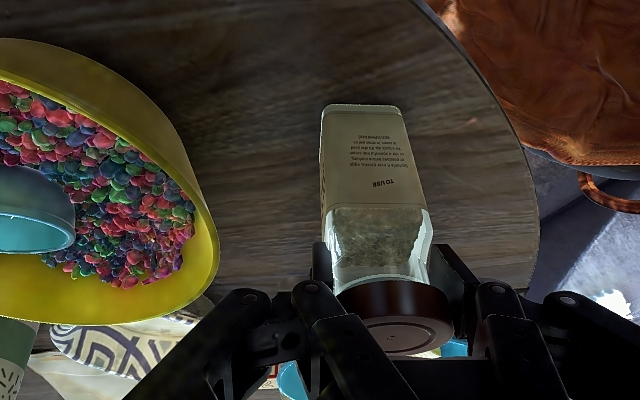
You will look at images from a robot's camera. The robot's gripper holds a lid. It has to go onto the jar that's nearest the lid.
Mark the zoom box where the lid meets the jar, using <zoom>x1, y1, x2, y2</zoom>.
<zoom>280, 170, 510, 400</zoom>
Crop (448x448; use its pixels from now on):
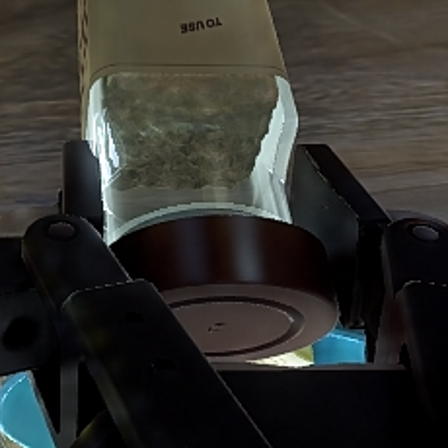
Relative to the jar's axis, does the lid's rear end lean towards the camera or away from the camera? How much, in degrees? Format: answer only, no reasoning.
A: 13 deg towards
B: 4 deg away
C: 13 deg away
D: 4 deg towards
B
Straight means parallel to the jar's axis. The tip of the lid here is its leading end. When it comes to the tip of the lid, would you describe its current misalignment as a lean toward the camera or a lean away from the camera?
Toward
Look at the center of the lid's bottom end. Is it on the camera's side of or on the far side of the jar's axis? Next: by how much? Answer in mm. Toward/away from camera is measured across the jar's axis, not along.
Far side, 0.8 mm
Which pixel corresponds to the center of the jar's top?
(197, 255)
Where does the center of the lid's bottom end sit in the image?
(209, 265)
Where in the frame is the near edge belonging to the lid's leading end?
(202, 213)
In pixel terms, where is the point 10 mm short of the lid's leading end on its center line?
(214, 316)
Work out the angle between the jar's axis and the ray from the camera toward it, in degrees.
62 deg
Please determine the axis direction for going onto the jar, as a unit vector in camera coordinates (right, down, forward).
[-0.02, -0.74, 0.68]
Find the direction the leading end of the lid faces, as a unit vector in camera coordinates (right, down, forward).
[0.00, -0.78, 0.62]
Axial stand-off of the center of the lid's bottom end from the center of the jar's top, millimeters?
2.1 mm
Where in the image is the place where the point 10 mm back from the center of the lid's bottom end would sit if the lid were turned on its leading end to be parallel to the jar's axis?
(216, 315)
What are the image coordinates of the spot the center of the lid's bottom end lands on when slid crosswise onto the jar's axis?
(198, 265)
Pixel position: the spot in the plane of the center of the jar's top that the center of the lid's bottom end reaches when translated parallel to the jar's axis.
(207, 256)
